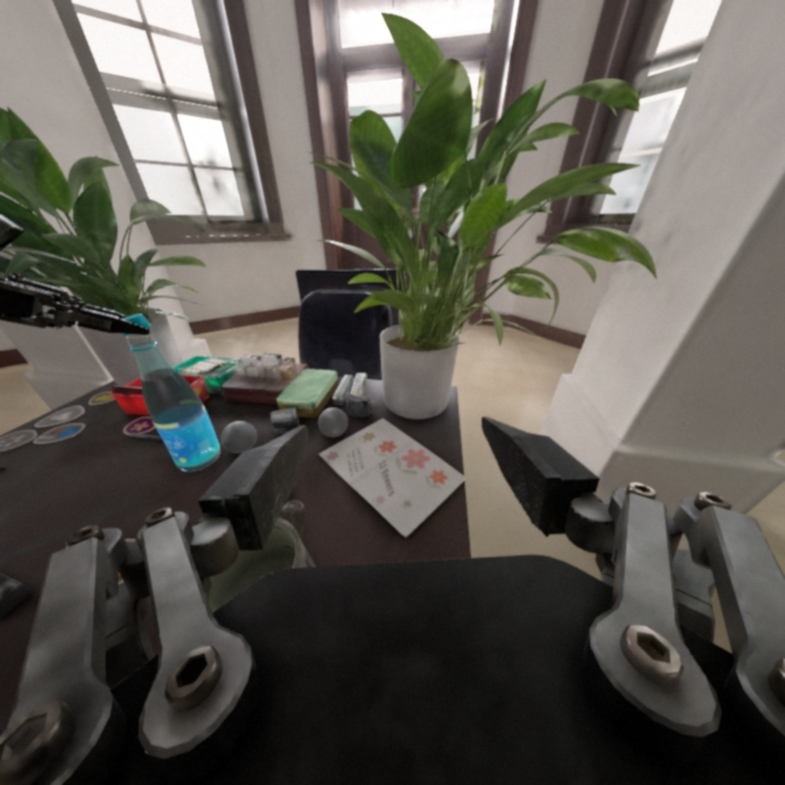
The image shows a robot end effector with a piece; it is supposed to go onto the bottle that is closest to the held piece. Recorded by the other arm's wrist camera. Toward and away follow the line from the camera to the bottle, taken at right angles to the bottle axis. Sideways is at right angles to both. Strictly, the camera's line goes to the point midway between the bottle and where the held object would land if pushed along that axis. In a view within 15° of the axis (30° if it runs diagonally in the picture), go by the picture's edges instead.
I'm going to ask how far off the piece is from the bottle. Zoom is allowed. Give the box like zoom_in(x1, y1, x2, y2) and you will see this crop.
zoom_in(90, 280, 200, 390)
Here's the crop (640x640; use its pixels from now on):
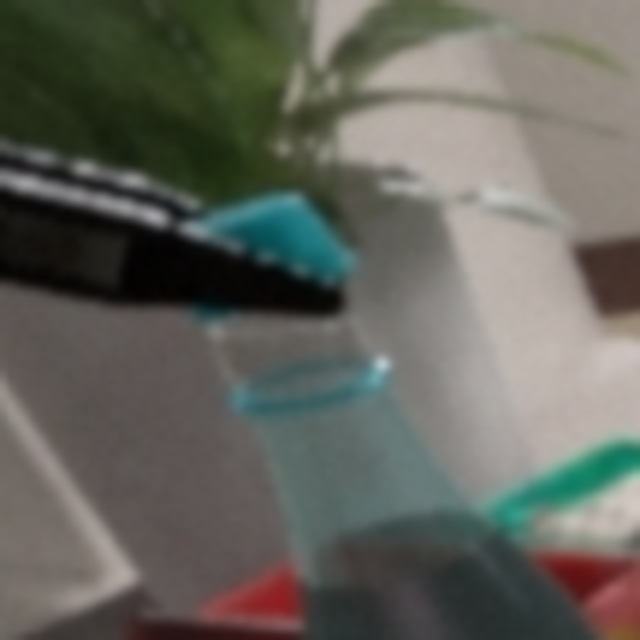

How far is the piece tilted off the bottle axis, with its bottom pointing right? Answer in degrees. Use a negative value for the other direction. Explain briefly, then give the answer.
Bottom at (279, 292)
10 mm back along its center line: (245, 250)
If it were straight, that would be at (256, 249)
The difference has a component of 11.2 px left
At about 5.8 px/mm, that's 11.2 / 5.8 = 1.9 mm
Its upper end leans asin(1.9 / 10) = 11° that way, so its bottom points right
Final answer: 11

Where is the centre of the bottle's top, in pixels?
(277, 320)

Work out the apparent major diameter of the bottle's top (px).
137 px

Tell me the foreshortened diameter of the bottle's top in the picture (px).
29 px

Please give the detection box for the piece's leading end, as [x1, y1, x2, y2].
[196, 261, 359, 324]

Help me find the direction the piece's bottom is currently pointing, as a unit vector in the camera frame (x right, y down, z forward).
[0.21, 0.79, 0.57]

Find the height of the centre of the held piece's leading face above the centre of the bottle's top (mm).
6.1 mm

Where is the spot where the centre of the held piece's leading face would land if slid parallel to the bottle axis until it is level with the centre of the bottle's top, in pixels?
(293, 317)
